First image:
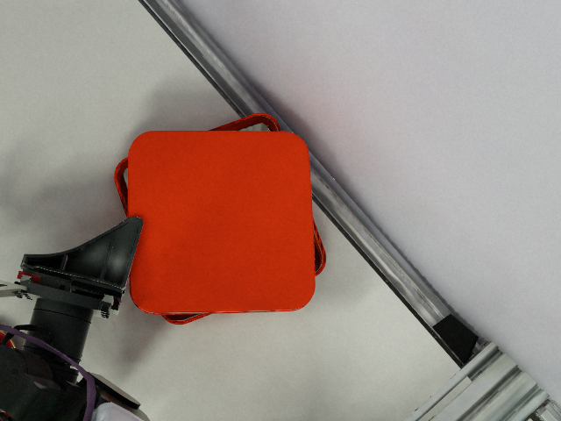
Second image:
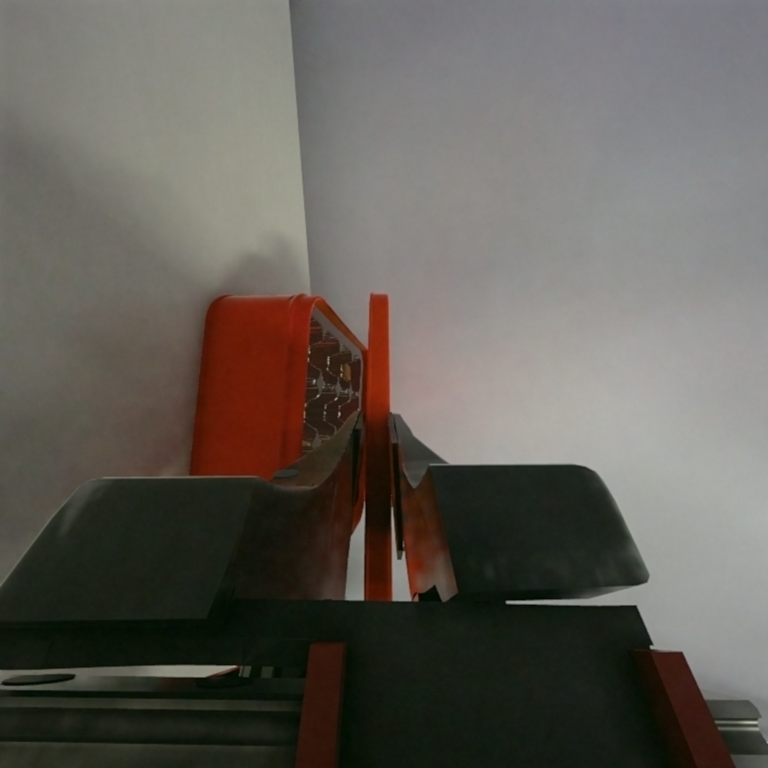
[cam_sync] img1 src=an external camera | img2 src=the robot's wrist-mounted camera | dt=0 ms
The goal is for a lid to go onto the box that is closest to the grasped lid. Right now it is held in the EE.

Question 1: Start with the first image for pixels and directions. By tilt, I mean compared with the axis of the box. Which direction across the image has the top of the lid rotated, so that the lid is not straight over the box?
Right
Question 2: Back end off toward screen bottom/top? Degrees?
Toward screen top, 5°
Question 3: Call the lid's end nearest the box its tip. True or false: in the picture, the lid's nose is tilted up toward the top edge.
False
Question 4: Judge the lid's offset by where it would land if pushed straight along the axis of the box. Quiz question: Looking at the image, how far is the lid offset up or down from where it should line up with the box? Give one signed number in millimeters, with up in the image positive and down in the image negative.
-8 mm
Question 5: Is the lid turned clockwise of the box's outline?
Yes.
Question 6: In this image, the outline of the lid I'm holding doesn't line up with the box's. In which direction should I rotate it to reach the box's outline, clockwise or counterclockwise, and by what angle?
Counterclockwise, 18°.
